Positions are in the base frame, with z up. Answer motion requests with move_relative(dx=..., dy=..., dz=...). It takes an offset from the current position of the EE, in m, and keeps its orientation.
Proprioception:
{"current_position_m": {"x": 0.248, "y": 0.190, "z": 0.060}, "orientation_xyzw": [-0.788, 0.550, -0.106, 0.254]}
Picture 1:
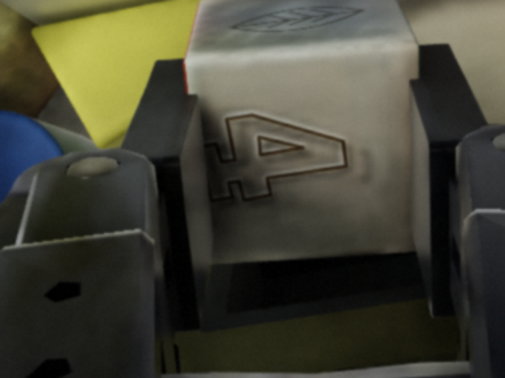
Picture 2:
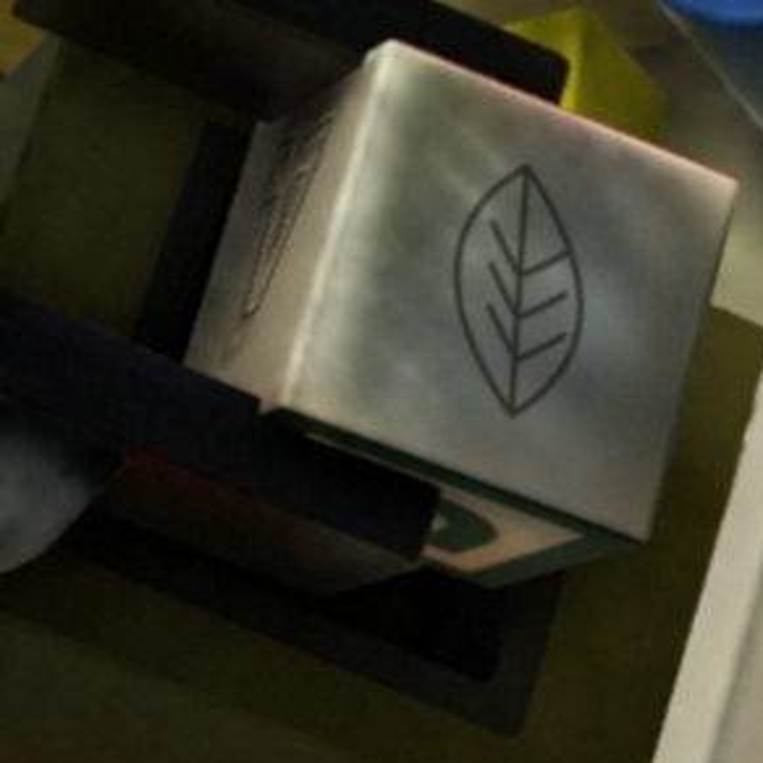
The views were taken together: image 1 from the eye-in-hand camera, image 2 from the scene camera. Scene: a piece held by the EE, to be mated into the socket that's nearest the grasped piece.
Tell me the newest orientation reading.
[-0.788, 0.550, -0.106, 0.254]
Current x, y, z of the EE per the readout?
{"x": 0.248, "y": 0.190, "z": 0.060}
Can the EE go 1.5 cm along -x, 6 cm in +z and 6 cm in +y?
move_relative(dx=-0.015, dy=0.060, dz=0.060)
